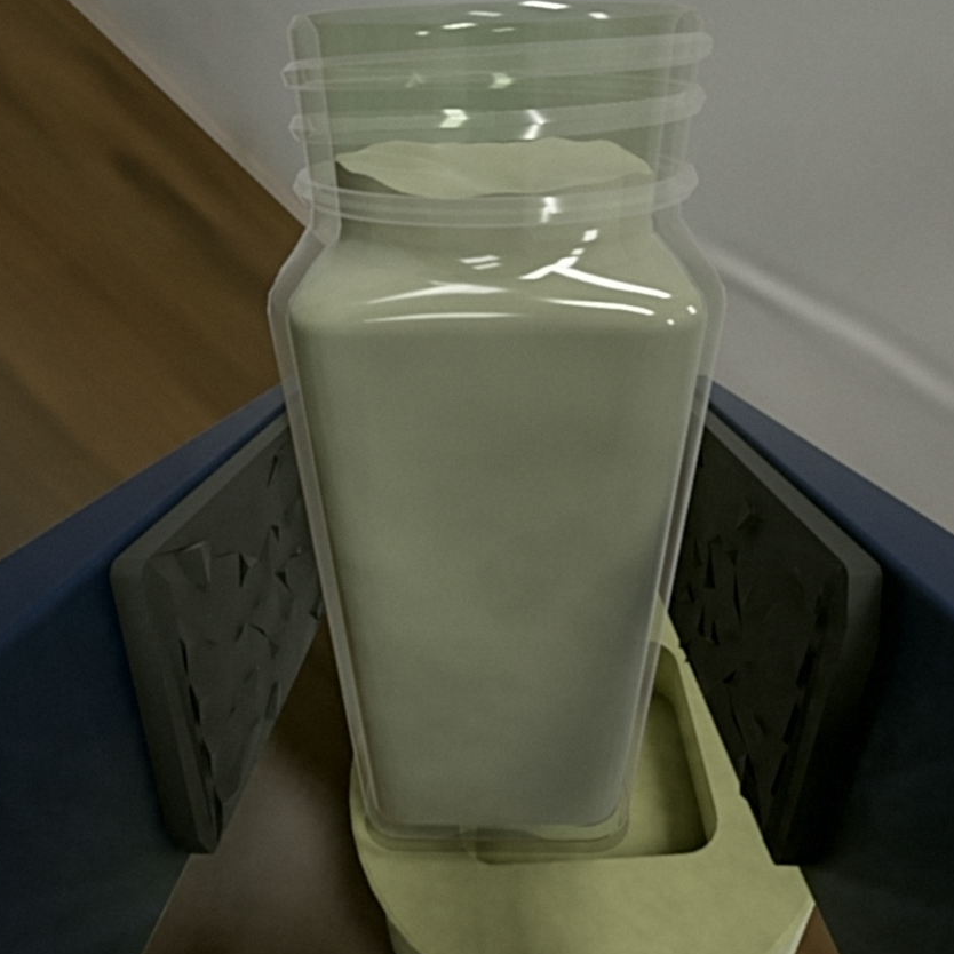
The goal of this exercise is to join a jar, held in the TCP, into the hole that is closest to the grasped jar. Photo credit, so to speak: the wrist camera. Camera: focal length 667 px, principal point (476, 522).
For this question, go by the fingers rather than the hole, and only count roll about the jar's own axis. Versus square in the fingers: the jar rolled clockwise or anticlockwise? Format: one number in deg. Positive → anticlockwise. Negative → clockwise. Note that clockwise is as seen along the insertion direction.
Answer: 1
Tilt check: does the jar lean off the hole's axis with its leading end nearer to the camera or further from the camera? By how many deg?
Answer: Nearer, 5°
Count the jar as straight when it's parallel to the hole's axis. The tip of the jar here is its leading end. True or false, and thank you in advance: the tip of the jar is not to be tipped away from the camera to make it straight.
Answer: False
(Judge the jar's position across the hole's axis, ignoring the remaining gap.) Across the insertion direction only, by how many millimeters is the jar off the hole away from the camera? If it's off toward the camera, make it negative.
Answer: -0.9 mm
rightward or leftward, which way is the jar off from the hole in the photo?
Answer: leftward
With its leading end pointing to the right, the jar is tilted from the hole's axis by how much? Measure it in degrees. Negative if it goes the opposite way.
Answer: -9
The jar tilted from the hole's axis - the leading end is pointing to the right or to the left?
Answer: Left
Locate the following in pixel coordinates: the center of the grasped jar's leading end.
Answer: (495, 736)
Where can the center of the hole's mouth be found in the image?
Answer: (576, 739)
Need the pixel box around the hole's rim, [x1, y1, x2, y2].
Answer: [457, 637, 727, 867]
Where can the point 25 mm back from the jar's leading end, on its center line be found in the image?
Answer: (495, 631)
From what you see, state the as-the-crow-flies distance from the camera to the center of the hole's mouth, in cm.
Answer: 12.8 cm
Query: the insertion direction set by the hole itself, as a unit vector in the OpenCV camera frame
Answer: [0.17, 0.75, 0.64]
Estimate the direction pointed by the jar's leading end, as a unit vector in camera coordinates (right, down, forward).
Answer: [0.02, 0.82, 0.57]
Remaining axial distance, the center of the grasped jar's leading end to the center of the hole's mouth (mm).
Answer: 7.5 mm
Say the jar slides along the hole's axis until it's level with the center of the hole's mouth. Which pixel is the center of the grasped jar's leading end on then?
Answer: (501, 759)
